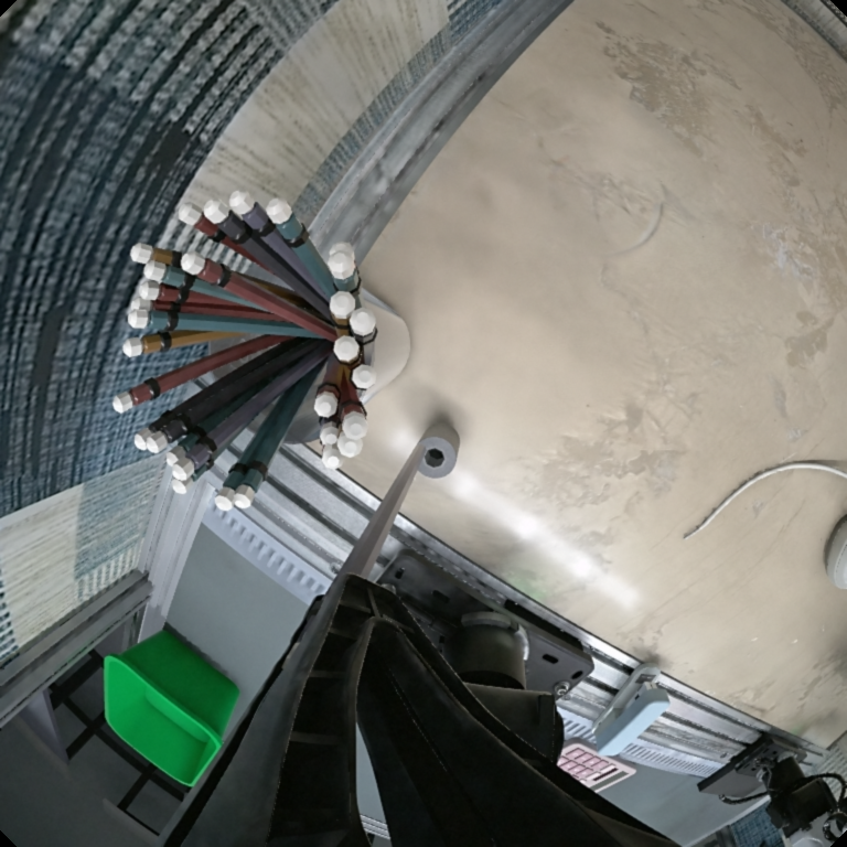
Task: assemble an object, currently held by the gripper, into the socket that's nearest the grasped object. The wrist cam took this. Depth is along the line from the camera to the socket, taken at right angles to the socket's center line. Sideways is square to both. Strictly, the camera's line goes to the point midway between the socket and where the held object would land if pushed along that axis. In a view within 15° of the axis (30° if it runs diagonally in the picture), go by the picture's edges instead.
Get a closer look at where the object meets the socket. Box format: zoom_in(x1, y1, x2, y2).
zoom_in(370, 380, 490, 500)
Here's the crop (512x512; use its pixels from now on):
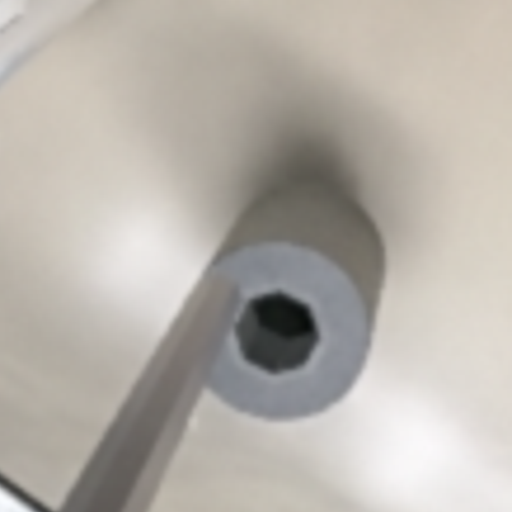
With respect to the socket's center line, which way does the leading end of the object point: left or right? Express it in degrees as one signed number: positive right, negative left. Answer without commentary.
-0.6
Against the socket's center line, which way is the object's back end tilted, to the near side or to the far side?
Near side
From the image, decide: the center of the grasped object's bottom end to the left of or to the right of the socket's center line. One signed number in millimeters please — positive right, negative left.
-10
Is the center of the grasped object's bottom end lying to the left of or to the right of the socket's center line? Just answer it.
Left
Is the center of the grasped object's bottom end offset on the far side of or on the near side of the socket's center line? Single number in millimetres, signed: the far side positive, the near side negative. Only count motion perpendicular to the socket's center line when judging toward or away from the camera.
-6
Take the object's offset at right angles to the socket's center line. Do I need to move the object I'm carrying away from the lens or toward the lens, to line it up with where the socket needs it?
I need to move it away from the lens.
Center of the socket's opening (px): (276, 332)
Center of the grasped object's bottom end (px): (217, 297)
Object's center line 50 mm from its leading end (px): (163, 399)
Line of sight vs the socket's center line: 17.9°
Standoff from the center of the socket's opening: 16 mm
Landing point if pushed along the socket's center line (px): (233, 267)
